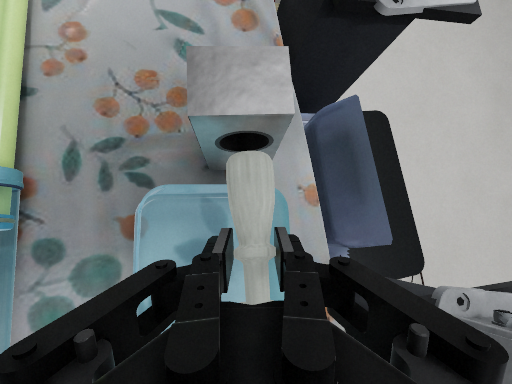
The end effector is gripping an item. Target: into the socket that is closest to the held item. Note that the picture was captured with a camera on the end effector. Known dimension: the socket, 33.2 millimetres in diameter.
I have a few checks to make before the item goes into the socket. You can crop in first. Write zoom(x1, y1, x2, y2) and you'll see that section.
zoom(90, 50, 370, 330)
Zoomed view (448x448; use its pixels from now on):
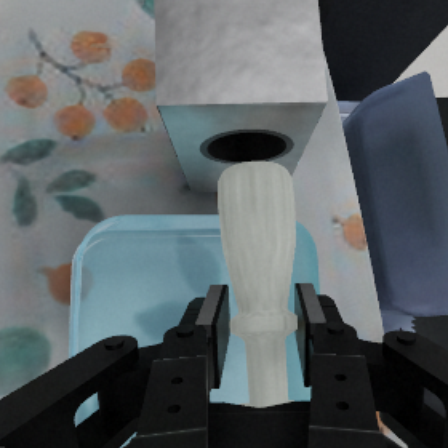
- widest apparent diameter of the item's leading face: 67 px
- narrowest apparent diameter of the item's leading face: 25 px
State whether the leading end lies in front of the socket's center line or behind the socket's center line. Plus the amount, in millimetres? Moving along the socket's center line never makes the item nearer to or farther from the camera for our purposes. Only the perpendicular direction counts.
0 mm
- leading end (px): (254, 172)
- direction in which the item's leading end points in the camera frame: [-0.07, -0.97, 0.23]
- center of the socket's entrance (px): (247, 148)
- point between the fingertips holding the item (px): (261, 313)
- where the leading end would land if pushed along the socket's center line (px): (252, 148)
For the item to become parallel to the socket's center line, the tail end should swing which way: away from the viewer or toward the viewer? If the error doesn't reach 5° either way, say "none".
none
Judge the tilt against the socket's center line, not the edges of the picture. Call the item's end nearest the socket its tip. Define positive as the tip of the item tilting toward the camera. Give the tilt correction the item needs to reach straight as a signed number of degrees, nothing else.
4
